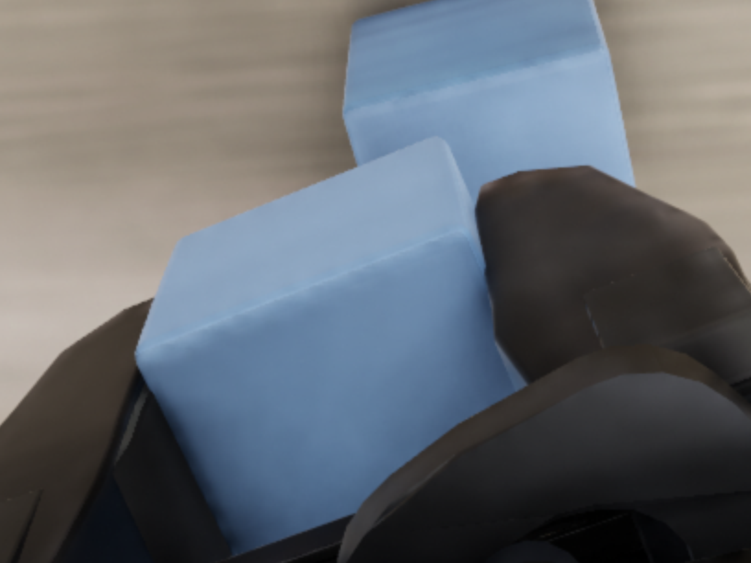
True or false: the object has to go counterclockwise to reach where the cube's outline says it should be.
False.
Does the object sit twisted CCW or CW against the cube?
It sits twisted 9° CCW.
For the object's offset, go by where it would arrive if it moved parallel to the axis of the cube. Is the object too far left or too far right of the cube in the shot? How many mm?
Left, 15.3 mm
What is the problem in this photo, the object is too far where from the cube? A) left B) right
A
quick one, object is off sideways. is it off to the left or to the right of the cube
to the left
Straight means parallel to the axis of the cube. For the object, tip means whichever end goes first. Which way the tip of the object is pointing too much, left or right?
It points too much to the left.
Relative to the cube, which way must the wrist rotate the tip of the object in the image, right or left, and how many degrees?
Right, 2 degrees
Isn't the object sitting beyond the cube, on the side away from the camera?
Yes
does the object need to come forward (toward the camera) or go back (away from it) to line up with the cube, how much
forward, 2.0 mm
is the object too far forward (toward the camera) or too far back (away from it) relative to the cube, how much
too far back, 2.0 mm
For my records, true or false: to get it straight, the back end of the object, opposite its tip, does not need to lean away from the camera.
False
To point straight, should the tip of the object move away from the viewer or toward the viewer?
toward
